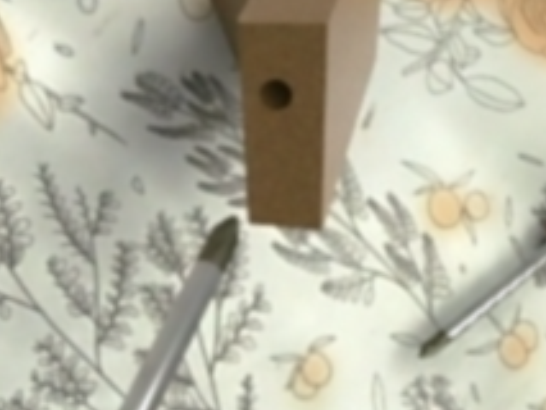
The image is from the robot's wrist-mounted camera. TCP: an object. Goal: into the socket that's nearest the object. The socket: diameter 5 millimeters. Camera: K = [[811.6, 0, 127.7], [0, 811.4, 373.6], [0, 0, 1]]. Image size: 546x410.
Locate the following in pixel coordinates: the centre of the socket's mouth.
(275, 94)
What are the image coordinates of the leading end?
(234, 217)
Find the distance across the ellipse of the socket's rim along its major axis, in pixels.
33
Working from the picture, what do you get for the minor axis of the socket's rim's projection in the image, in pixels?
30
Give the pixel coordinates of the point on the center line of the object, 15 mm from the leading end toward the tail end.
(187, 310)
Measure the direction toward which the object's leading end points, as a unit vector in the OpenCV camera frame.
[0.43, -0.83, 0.37]
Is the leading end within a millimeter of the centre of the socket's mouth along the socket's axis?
no
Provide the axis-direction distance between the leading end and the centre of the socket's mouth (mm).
29
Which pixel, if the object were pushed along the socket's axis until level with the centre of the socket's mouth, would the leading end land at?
(284, 99)
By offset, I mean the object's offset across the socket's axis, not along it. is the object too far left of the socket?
no
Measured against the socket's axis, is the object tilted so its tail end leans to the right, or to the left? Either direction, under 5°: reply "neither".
neither
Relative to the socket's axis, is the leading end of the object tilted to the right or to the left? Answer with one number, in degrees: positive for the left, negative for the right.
-3
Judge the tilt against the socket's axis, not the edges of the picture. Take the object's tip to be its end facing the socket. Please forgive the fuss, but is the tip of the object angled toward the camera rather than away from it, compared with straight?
Yes
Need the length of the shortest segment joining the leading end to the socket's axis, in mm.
2
